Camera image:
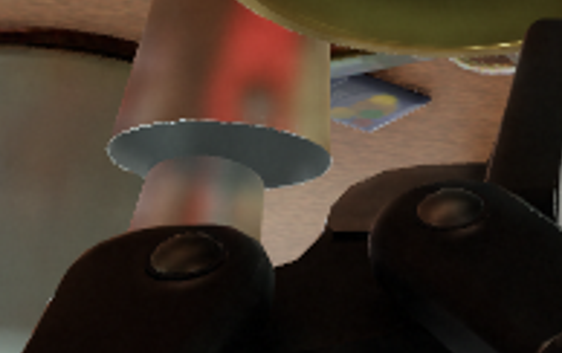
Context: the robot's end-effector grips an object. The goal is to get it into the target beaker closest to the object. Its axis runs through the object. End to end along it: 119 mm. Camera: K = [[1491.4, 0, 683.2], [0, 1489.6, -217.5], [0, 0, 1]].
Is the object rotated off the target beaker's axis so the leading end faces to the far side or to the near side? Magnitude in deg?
far side, 7°
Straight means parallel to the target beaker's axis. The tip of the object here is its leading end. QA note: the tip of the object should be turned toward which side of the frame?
Left
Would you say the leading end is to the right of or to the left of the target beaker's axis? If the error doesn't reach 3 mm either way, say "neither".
left
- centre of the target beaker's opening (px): (221, 157)
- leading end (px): (207, 177)
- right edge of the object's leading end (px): (263, 183)
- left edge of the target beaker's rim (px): (108, 149)
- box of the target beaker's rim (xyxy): [109, 121, 329, 189]
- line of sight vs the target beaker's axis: 72°
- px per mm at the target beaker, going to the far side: 0.6
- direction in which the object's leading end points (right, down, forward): [-0.01, -0.77, 0.64]
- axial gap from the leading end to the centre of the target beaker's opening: 10.3 mm
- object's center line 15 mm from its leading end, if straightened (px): (203, 206)
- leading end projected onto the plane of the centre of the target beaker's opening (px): (210, 157)
